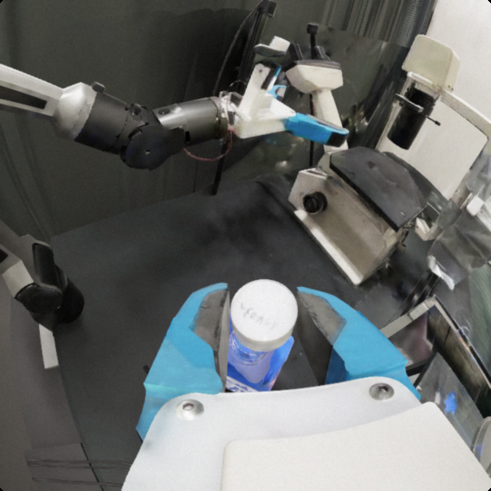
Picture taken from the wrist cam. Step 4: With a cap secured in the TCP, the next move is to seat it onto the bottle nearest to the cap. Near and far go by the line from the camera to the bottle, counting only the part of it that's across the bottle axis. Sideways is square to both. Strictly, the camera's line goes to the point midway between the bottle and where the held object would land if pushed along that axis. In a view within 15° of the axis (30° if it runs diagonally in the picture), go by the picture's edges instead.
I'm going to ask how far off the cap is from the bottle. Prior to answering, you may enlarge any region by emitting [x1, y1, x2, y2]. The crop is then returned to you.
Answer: [200, 260, 310, 370]
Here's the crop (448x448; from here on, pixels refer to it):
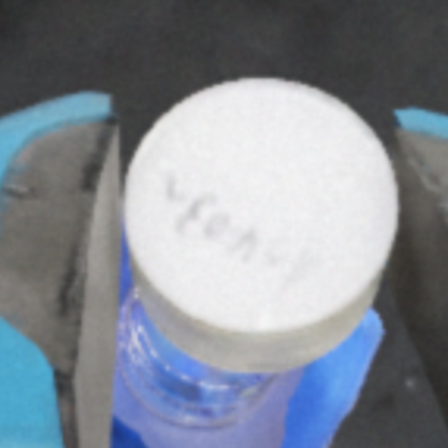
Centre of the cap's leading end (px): (257, 250)
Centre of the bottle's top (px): (220, 307)
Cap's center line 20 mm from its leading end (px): (259, 208)
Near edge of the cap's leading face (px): (191, 357)
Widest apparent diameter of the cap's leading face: 252 px
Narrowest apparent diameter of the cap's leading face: 236 px
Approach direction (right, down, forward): [-0.14, 0.61, 0.78]
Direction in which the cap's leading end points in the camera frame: [0.05, 0.59, 0.81]
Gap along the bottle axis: 33.4 mm
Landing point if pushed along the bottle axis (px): (220, 307)

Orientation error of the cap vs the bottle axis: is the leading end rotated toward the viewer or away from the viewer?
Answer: Away

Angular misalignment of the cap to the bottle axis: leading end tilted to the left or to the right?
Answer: Right

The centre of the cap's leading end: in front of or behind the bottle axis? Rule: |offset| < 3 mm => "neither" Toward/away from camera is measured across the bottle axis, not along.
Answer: neither
